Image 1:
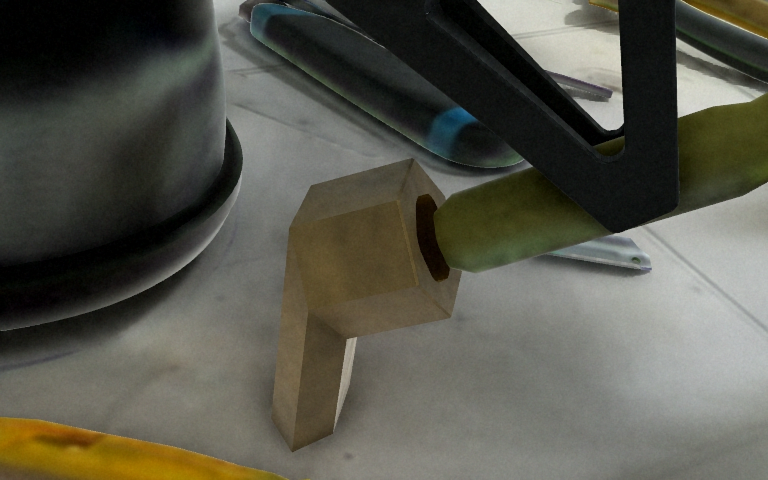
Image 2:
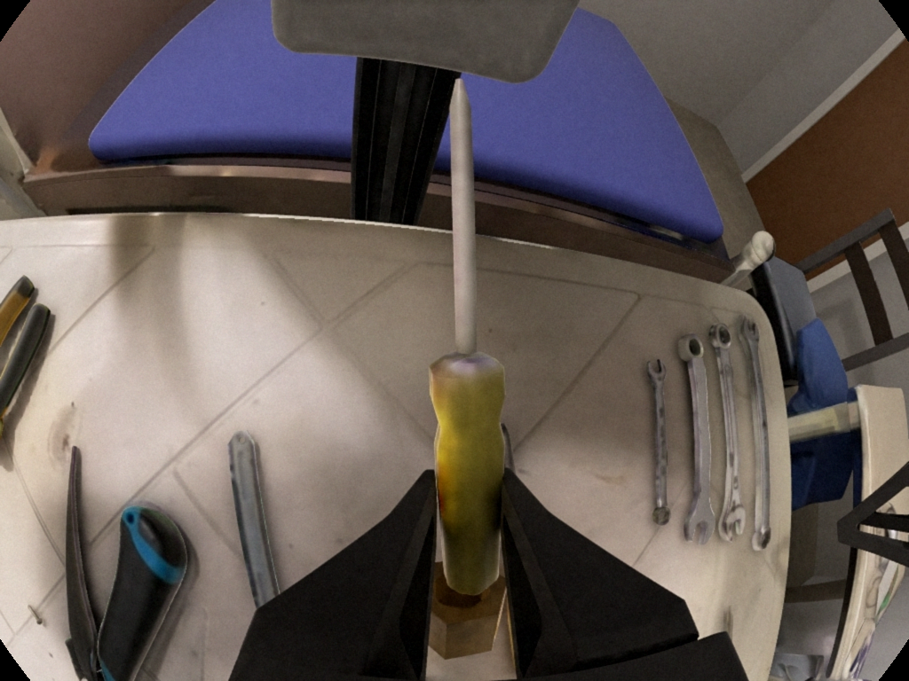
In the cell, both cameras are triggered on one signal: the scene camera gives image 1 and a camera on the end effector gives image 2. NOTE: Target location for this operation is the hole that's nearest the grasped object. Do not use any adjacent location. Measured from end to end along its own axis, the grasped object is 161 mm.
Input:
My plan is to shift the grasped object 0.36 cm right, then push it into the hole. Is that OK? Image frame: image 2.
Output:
No. That move goes the wrong way. Tilt the grasped object's back end 4 degrees right and 3 degrees to the far side, pivoting on its leading end. Shift the grasped object 0.36 cm left. Then slide it straight in.
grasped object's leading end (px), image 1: (441,240)
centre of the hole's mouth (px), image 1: (433,237)
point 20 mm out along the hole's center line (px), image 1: (516,217)
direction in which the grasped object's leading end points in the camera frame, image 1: [-0.91, 0.28, 0.32]
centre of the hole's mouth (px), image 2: (461,587)
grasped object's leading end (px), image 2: (471,583)
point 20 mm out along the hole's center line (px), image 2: (464,552)
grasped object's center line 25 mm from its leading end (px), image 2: (471,538)
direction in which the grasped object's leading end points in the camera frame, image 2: [0.03, 0.97, 0.26]
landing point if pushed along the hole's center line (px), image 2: (471,587)
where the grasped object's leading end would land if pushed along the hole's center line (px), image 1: (429,243)
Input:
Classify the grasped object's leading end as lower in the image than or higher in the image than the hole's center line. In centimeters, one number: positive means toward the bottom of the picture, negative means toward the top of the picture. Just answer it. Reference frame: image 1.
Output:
0.11
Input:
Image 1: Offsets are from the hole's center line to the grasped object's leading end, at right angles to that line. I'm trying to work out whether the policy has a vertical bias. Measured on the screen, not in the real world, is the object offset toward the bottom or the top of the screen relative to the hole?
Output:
Bottom
